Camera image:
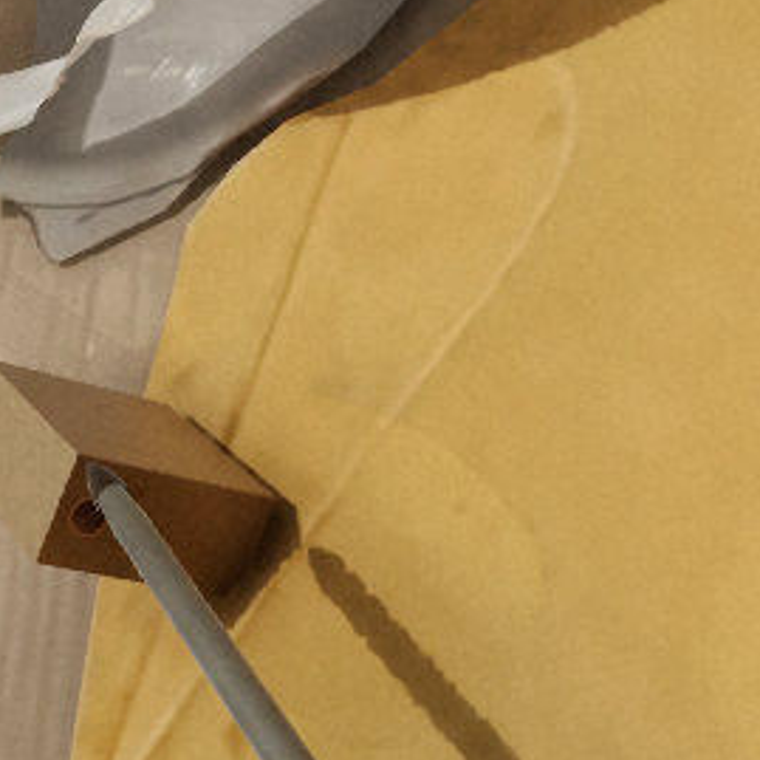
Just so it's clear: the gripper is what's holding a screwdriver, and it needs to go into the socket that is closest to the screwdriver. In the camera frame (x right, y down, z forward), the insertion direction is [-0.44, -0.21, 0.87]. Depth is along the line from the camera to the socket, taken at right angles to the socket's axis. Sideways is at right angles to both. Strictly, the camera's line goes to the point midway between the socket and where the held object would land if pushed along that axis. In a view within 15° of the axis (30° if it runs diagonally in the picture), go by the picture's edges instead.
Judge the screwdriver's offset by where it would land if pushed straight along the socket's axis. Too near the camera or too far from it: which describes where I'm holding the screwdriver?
Too near the camera.
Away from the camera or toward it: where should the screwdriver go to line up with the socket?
Away from it
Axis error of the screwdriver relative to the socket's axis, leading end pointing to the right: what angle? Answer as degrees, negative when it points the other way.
6
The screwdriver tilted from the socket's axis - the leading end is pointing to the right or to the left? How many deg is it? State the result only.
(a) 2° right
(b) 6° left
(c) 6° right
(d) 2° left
c
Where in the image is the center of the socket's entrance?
(89, 516)
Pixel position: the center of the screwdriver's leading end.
(90, 465)
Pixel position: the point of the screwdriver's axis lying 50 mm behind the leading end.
(227, 669)
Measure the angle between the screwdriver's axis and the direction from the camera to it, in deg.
35°
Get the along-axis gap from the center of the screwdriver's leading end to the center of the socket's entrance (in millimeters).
2.2 mm
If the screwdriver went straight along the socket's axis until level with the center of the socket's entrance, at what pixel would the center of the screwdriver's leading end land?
(84, 459)
